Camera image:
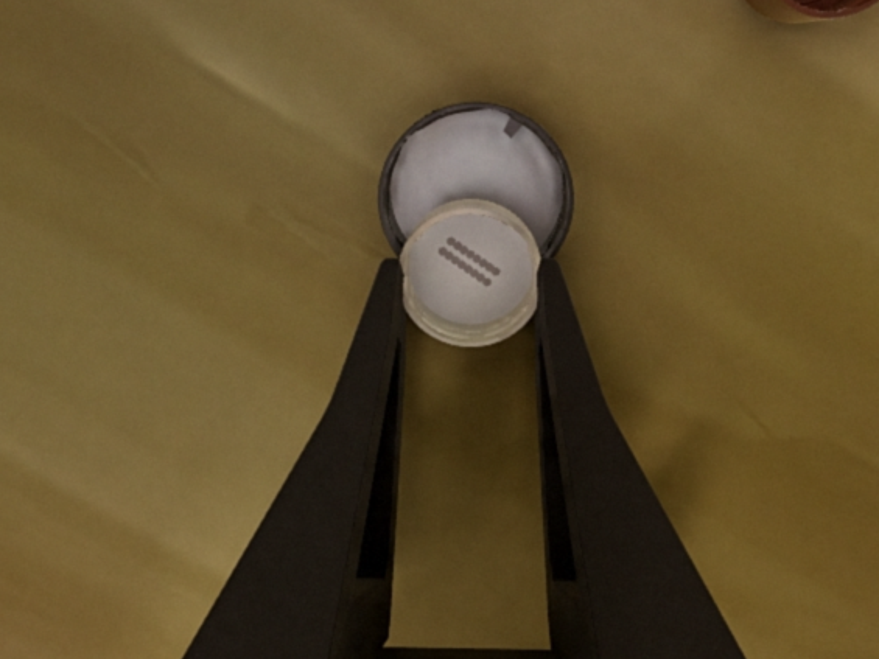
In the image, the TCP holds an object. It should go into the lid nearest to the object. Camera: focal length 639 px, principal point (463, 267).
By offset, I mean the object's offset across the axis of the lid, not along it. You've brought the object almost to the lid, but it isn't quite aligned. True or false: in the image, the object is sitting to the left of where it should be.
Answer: True
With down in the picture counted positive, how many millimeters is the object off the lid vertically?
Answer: 13.3 mm
